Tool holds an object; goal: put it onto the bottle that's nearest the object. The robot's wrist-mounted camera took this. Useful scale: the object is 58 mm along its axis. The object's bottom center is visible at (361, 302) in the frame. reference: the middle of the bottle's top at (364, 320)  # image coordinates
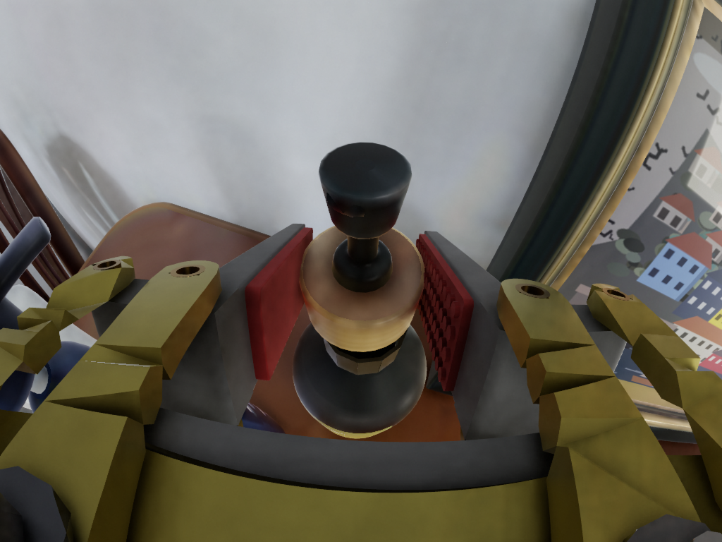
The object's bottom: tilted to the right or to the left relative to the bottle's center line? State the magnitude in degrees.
right, 1°

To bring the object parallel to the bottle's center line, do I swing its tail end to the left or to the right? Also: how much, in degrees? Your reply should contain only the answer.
right, 1°

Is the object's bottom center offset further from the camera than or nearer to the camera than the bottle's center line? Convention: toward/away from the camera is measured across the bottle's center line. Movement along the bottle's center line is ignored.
further

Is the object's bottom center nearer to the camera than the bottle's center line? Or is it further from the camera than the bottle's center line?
further

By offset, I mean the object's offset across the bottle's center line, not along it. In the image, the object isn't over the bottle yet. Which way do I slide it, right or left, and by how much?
Right, 1.8 mm

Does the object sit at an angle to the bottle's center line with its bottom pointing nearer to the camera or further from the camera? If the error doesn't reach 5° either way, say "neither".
neither

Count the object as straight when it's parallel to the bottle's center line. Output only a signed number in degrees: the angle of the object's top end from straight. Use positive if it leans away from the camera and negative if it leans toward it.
2

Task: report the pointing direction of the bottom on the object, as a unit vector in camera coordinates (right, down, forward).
[-0.02, 0.55, 0.83]

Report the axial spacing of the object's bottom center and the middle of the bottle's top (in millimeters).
6.4 mm

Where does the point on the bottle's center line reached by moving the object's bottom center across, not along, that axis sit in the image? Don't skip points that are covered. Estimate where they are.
(365, 313)

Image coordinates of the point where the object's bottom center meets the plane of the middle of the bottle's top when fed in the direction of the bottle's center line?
(360, 309)

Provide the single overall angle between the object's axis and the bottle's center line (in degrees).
2°
